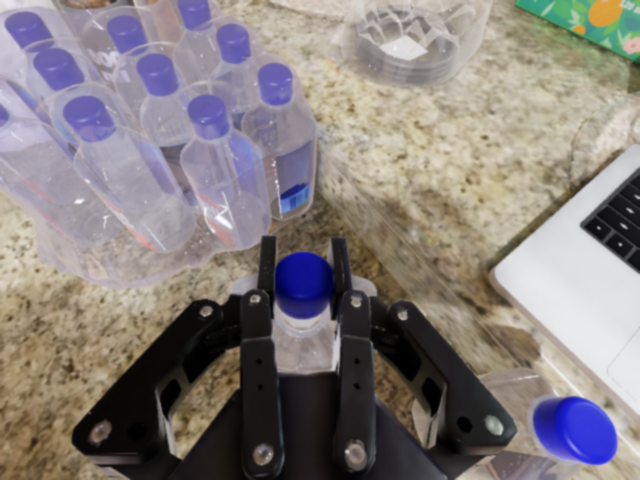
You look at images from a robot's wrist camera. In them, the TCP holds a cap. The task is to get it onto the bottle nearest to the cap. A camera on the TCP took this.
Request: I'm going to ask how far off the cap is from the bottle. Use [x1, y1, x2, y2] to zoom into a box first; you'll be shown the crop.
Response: [240, 270, 340, 370]
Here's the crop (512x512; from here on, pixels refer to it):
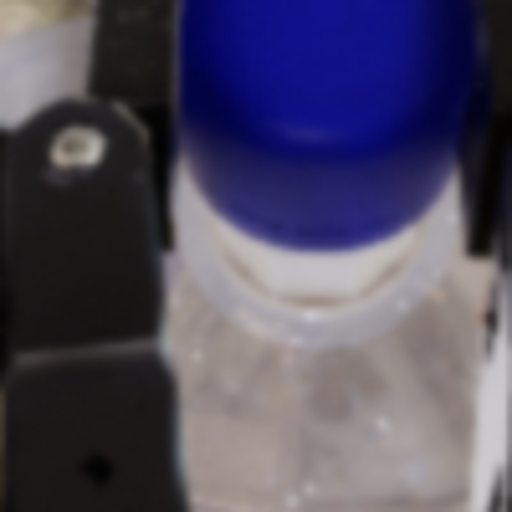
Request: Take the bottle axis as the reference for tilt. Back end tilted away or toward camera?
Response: away
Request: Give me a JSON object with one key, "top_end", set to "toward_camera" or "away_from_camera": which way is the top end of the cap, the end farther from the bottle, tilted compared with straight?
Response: {"top_end": "away_from_camera"}
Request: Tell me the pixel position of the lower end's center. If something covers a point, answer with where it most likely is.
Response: (321, 125)
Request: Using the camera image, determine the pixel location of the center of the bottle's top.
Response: (317, 153)
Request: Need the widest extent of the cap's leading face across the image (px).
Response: 285 px
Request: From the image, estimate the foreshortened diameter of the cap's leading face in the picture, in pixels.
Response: 244 px
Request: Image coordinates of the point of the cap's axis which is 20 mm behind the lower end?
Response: (327, 11)
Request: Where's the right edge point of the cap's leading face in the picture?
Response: (462, 128)
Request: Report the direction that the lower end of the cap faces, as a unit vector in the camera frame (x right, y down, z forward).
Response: [-0.07, 0.66, 0.75]
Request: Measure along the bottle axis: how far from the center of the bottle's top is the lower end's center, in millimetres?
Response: 8.2 mm
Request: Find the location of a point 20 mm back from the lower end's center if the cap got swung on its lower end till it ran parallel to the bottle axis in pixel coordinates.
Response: (322, 56)
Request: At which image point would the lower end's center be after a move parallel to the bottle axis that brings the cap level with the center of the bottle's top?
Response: (320, 150)
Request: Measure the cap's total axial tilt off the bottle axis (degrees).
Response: 13°
